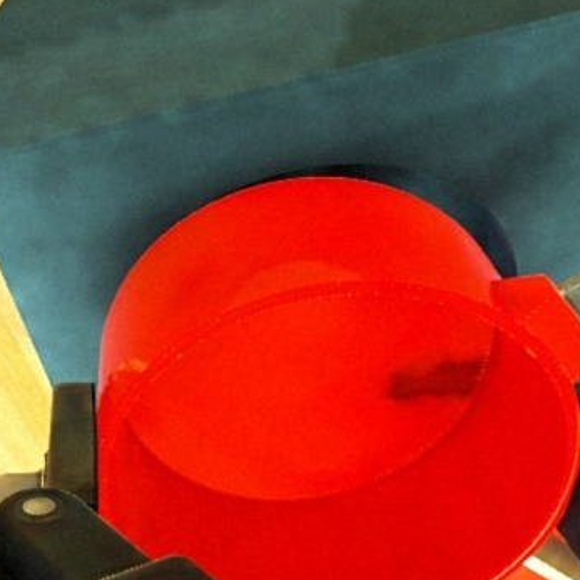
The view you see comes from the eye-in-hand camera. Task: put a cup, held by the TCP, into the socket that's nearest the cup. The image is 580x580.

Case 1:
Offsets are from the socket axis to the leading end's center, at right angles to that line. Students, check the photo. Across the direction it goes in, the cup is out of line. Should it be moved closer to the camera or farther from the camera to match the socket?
Farther
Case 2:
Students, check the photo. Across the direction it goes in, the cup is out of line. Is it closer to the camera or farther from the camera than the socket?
Closer
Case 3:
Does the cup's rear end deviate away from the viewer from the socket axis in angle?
no
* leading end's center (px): [297, 353]
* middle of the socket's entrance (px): [311, 327]
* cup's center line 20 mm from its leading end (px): [315, 424]
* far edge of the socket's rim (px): [338, 442]
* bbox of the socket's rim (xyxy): [112, 164, 517, 449]
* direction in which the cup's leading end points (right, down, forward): [0.02, -0.59, 0.81]
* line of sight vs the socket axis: 48°
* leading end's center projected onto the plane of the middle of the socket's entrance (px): [288, 317]
